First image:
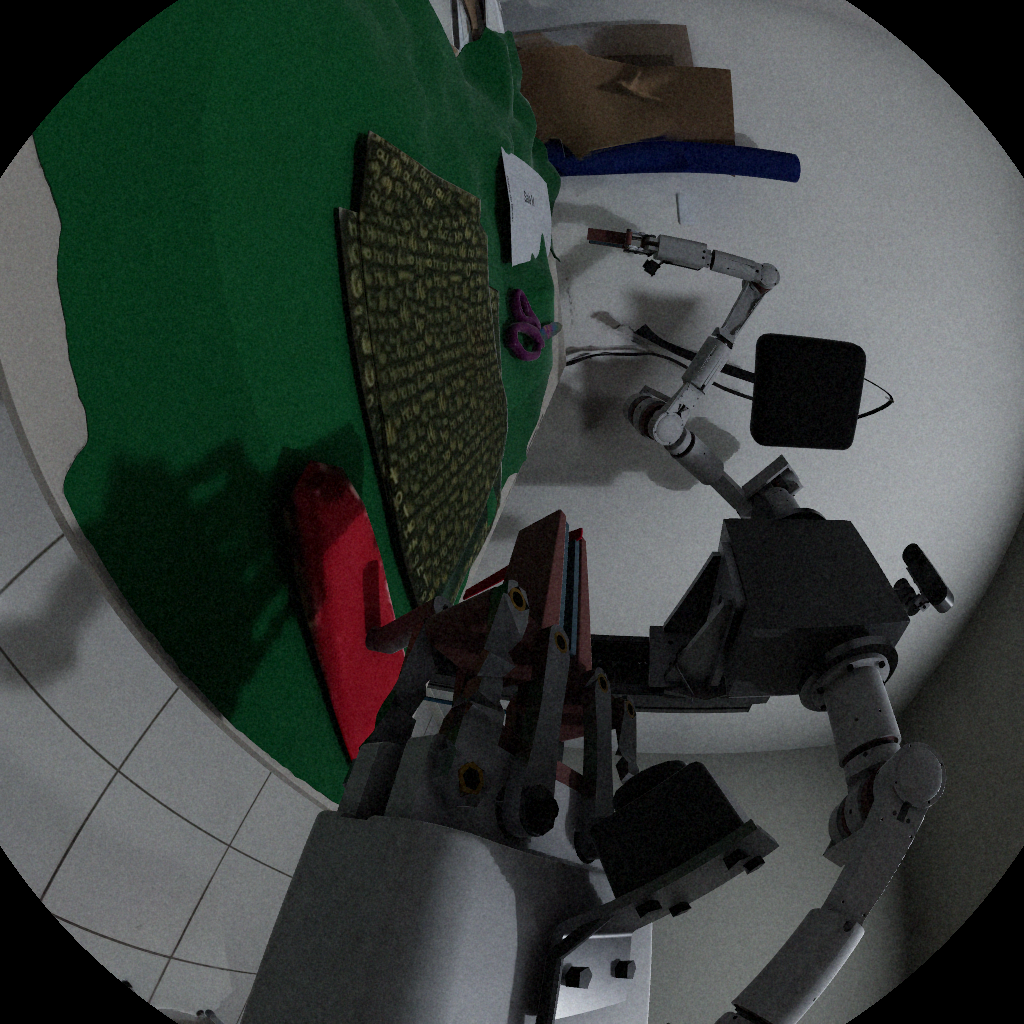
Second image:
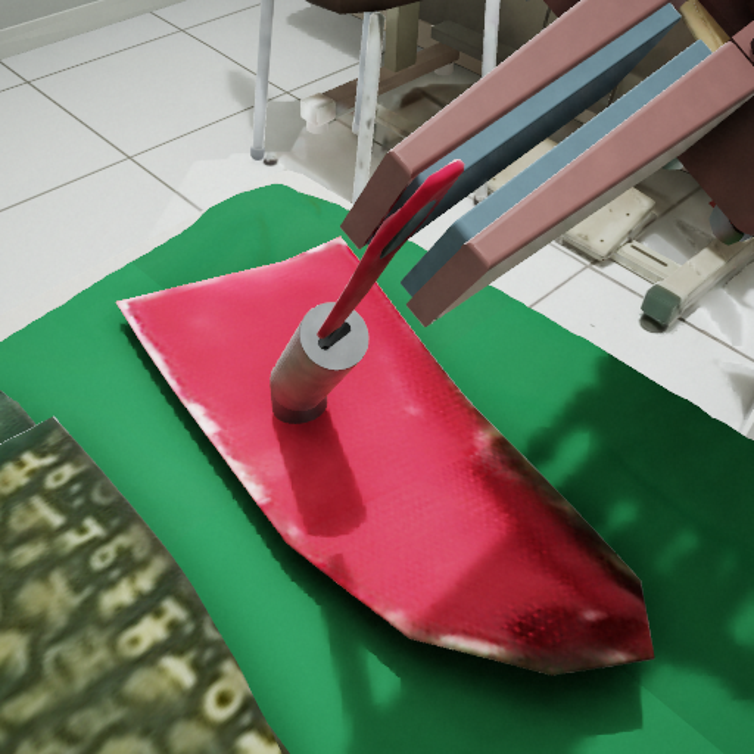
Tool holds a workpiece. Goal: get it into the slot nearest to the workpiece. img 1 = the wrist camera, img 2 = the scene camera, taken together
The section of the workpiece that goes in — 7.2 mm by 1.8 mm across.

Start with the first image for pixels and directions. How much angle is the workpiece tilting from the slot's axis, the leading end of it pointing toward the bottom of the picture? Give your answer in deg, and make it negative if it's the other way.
0
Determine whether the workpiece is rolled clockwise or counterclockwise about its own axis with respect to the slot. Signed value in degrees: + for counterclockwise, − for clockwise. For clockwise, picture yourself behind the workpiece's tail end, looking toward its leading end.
0
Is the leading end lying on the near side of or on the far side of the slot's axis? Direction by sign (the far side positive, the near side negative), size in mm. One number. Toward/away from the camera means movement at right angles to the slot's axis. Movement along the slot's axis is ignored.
3.9
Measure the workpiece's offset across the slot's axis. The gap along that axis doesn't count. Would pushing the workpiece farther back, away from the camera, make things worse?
Yes
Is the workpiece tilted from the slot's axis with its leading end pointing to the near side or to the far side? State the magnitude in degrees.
0°
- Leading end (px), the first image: [464, 595]
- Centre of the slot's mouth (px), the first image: [444, 610]
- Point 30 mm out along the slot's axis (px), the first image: [495, 582]
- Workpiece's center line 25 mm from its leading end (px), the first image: [507, 571]
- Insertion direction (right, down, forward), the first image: [-0.79, 0.50, 0.35]
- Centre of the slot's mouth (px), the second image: [334, 335]
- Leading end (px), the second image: [328, 330]
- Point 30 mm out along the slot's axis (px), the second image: [372, 285]
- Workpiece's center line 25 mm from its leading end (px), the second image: [359, 286]
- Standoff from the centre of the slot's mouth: 10.5 mm
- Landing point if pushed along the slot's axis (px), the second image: [317, 345]
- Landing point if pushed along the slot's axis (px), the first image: [447, 604]
